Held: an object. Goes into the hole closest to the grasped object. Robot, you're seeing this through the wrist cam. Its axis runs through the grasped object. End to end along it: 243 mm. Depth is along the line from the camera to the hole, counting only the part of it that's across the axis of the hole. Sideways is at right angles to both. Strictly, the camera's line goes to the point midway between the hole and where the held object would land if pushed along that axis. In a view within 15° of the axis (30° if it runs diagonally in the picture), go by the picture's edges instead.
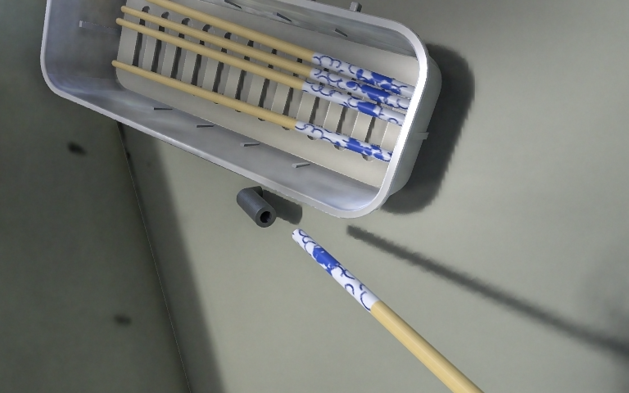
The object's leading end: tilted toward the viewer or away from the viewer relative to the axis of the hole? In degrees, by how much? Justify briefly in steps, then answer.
Leading end at (297, 233)
50 mm back along its center line: (345, 278)
If it were straight, that would be at (345, 278)
The difference has a component of 0.6 px away from the viewer
At about 1.59 px/mm, that's 0.6 / 1.59 = 0.4 mm
Its tail end leans asin(0.4 / 50) = 0° that way
Answer: 0°
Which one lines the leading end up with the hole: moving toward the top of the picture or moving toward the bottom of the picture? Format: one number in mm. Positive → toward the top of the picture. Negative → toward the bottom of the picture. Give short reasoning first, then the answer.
Leading end at (297, 233), hole at (265, 217)
Gap along the axis ≈ 37.8 mm
Pushed straight in, it lands at (270, 208)
Its miss has a component of 9.0 px toward the top of the picture
Scale that way ≈ 1.65 px/mm
Offset = 9.0 / 1.65 = 5.5 mm
Answer: -5.5
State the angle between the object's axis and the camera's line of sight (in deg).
37
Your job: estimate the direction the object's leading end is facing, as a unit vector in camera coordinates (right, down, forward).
[-0.47, -0.34, 0.81]
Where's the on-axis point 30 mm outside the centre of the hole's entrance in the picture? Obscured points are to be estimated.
(286, 237)
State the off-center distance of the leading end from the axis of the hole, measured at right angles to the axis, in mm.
5.7
